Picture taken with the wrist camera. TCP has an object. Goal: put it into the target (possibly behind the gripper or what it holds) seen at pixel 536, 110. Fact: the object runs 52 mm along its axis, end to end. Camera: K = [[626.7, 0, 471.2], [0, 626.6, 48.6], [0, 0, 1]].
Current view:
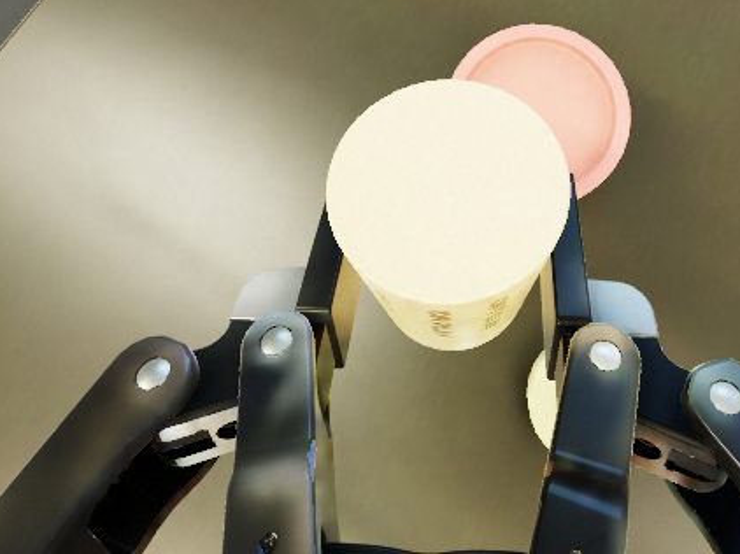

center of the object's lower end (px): (453, 271)
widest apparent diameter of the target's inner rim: 158 px
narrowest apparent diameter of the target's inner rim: 153 px
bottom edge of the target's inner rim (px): (539, 191)
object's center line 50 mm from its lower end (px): (448, 183)
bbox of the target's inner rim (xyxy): [458, 36, 616, 190]
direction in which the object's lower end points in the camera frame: [-0.01, 0.62, 0.79]
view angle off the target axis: 12.3 degrees
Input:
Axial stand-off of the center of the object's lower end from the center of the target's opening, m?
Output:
Can't tell exactly when looking along the axis: probably 0.005 to 0.025 m. A look from the side would help.
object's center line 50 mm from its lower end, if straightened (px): (429, 280)
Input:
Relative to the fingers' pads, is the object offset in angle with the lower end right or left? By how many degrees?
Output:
left, 0.4 degrees
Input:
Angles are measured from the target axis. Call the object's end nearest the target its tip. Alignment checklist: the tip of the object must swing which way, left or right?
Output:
right
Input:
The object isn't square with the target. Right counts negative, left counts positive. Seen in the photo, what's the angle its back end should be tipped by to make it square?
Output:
3.4°
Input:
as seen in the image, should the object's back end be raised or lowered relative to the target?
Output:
it should be lowered.
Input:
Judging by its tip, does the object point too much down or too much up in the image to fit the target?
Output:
down
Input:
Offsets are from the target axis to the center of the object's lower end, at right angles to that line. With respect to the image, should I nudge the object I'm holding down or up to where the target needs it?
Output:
up
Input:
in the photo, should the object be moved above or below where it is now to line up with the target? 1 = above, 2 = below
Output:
1
